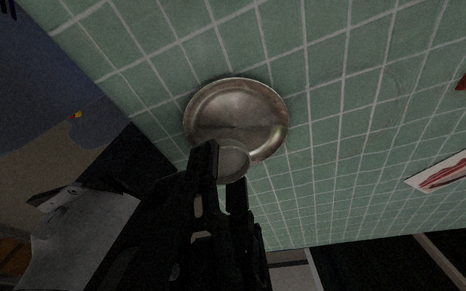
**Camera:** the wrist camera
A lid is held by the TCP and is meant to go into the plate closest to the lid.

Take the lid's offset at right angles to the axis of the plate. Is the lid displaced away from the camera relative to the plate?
No

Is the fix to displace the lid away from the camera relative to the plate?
Yes

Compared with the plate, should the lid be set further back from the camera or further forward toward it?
Further back

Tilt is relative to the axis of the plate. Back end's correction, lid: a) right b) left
b

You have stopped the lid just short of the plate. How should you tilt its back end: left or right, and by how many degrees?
Left, 13°

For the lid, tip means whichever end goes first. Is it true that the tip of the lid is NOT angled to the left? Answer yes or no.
no

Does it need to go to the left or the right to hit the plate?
right

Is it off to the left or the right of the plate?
left
